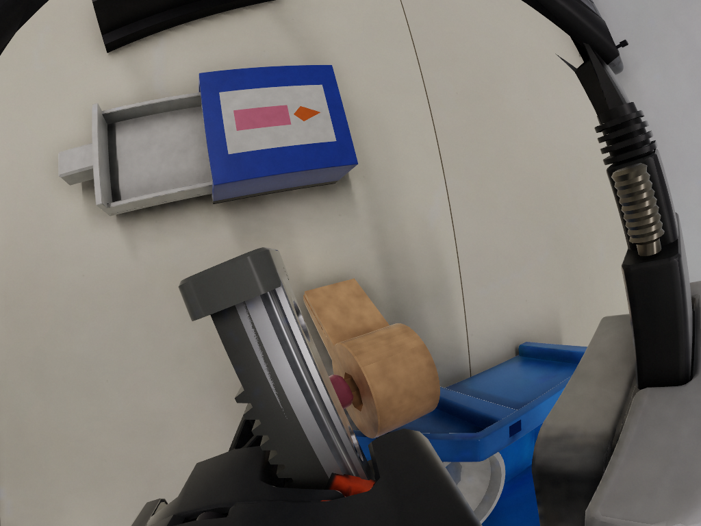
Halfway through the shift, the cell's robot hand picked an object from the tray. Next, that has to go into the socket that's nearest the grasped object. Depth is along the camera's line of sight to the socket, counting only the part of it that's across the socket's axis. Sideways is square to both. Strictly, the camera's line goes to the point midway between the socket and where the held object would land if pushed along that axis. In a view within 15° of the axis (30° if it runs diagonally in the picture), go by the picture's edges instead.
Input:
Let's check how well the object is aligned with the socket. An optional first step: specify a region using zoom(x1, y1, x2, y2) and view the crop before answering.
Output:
zoom(300, 340, 400, 440)
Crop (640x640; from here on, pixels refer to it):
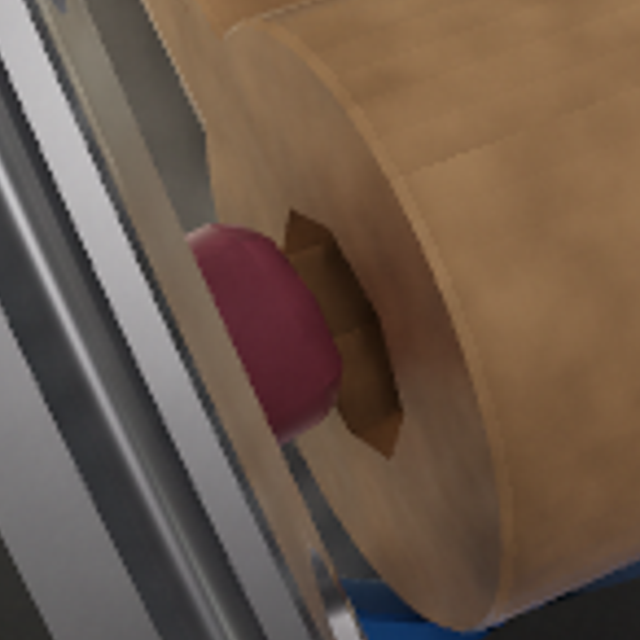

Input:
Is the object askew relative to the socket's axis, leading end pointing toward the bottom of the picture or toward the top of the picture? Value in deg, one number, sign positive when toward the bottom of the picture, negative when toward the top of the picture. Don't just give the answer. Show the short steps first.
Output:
Leading end at [291, 308]
10 mm back along its center line: [150, 385]
If it were straight, that would be at [139, 362]
The difference has a component of 25.8 px toward the bottom of the picture
At about 16.52 px/mm, that's 25.8 / 16.52 = 1.6 mm
Its tail end leans asin(1.6 / 10) = 9° that way, so its leading end points toward the top of the picture
Final answer: -9

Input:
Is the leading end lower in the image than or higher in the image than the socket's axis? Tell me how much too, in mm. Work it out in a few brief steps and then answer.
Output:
Leading end at [291, 308], socket at [339, 334]
Gap along the axis ≈ 2.7 mm
Pushed straight in, it lands at [331, 293]
Its miss has a component of 40.9 px toward the top of the picture
Scale that way ≈ 15.98 px/mm
Offset = 40.9 / 15.98 = 2.6 mm
Final answer: 2.6 mm higher

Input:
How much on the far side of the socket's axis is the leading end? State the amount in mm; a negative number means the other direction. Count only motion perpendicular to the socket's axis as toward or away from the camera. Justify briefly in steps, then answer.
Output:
Leading end at [291, 308], socket at [339, 334]
Gap along the axis ≈ 2.7 mm
Pushed straight in, it lands at [331, 293]
Its miss has a component of 7.0 px nearer to the camera
Scale that way ≈ 4.76 px/mm
Offset = 7.0 / 4.76 = 1.5 mm
Final answer: -1.5
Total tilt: 9 degrees
